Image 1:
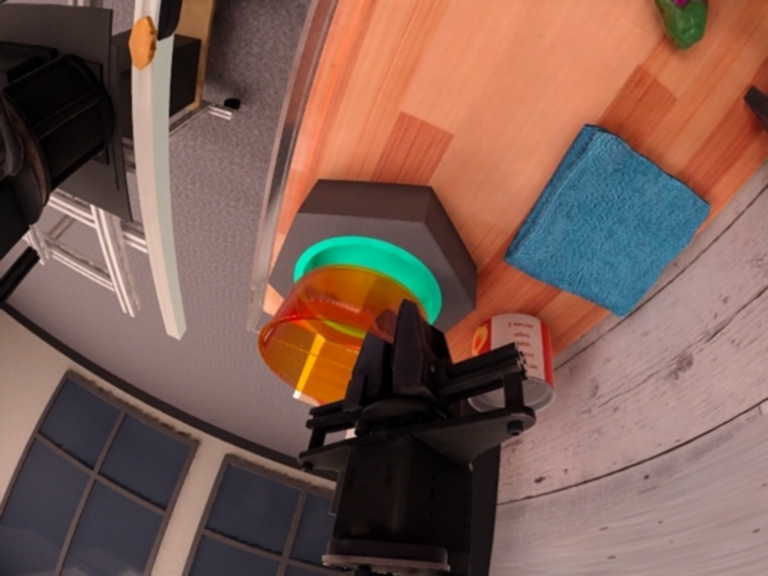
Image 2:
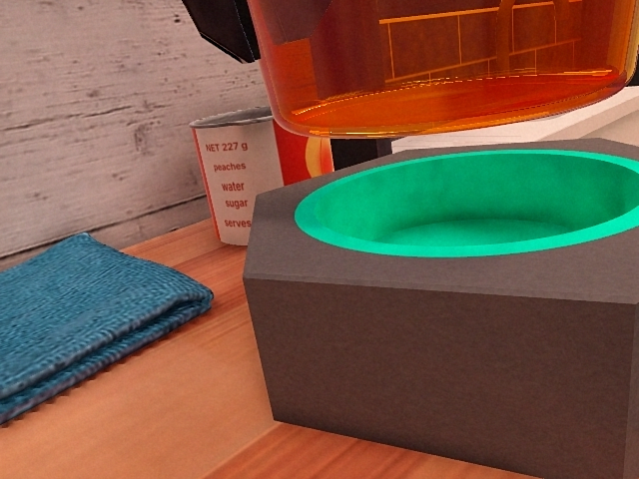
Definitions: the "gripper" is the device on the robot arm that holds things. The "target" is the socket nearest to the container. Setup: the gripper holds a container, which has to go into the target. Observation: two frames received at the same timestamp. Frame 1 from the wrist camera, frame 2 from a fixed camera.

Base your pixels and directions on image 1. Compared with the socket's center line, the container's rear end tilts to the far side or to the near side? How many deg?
0°
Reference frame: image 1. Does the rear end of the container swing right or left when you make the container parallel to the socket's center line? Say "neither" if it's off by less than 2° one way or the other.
neither
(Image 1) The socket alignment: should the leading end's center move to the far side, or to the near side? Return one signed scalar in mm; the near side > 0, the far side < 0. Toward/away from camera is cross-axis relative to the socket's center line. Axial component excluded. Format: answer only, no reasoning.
-12.2
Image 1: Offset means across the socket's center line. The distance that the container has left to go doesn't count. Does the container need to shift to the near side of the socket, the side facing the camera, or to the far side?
far
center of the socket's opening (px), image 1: [365, 295]
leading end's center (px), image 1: [359, 313]
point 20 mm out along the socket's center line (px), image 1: [357, 320]
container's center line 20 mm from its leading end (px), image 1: [349, 342]
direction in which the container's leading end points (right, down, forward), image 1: [0.21, -0.71, 0.68]
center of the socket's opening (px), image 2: [466, 188]
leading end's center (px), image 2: [439, 107]
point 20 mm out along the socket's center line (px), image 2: [462, 114]
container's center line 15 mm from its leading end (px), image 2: [435, 40]
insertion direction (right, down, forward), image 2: [0.15, 0.93, 0.34]
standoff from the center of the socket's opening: 23.8 mm
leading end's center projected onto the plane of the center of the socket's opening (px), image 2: [445, 202]
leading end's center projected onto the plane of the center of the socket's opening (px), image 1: [368, 283]
